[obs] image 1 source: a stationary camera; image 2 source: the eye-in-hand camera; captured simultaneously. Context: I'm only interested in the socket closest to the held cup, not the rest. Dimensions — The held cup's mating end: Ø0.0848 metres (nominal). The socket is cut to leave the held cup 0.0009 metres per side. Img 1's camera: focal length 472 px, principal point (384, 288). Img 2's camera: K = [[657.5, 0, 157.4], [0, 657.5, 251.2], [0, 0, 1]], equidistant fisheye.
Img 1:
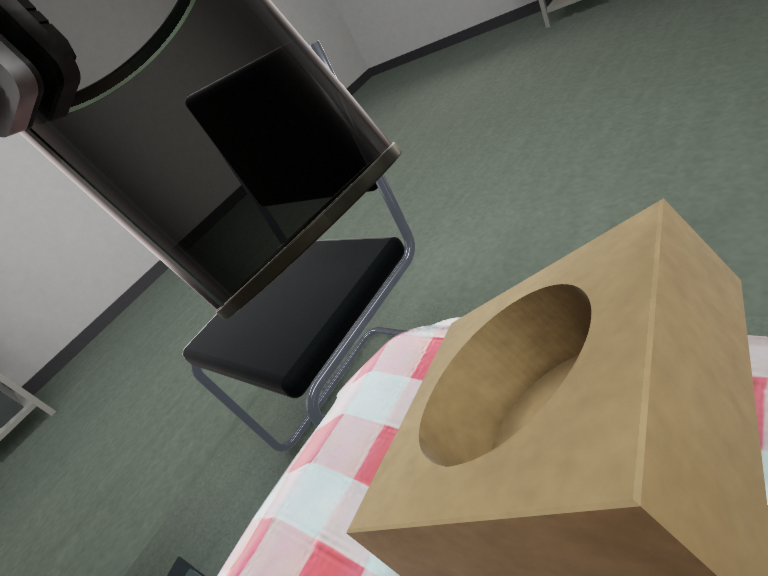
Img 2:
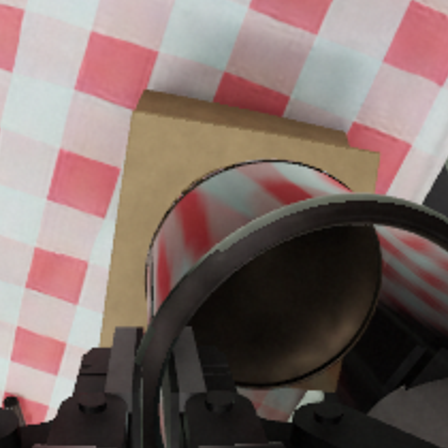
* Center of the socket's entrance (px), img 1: (495, 368)
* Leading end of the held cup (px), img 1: (313, 234)
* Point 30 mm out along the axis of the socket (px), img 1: (439, 317)
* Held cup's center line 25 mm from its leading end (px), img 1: (261, 181)
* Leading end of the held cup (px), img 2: (266, 277)
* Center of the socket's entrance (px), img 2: (246, 253)
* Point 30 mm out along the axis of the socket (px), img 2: (258, 264)
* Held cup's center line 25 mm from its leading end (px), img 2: (280, 300)
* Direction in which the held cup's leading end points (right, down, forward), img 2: [-0.02, -0.26, 0.97]
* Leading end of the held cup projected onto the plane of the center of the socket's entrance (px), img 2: (229, 244)
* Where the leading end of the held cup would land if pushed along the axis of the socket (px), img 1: (483, 387)
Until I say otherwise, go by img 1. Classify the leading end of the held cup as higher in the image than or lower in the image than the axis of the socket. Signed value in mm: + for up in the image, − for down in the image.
-9
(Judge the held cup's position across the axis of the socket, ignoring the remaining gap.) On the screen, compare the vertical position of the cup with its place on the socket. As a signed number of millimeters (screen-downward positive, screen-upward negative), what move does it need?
-9 mm
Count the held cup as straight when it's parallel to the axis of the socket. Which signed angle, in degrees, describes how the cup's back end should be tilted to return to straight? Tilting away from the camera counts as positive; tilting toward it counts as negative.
+5°
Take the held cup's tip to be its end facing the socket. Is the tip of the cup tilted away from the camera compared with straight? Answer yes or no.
yes
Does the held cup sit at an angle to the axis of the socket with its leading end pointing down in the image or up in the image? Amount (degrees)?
4° down
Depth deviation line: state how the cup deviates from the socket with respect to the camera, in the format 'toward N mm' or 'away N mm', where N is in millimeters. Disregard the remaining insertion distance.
toward 3 mm
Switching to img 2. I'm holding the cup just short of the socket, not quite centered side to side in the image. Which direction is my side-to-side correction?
Rightward.
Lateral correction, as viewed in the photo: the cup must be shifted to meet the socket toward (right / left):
Right
